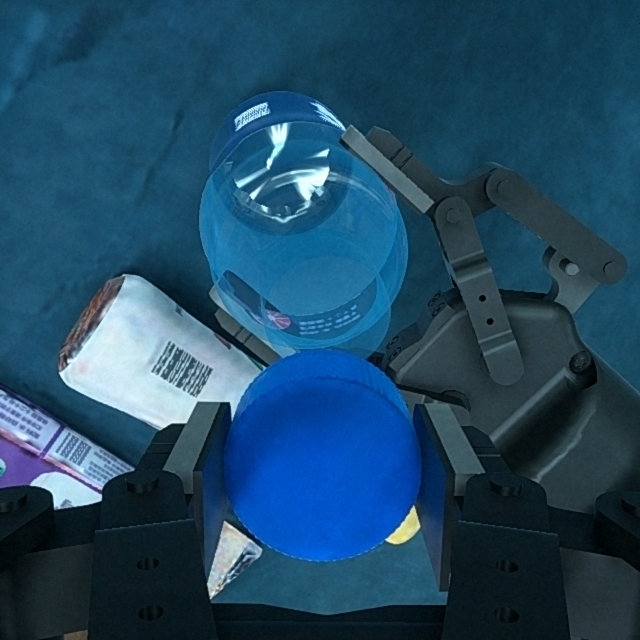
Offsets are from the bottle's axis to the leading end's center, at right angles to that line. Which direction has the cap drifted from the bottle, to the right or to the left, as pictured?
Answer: It has drifted to the left.
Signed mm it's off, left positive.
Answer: 8.4 mm
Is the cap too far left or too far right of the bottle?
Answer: left
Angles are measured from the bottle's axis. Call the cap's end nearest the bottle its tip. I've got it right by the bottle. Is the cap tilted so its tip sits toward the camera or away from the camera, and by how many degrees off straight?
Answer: Tip away from the camera, 14°
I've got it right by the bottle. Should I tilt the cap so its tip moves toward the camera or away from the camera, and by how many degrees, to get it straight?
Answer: Tip toward the camera, 14°
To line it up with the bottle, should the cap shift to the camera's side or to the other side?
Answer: the camera's side
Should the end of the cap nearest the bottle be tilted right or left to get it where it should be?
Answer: left
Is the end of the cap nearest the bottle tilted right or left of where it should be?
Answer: right
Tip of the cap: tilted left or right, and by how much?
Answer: Right by 4°
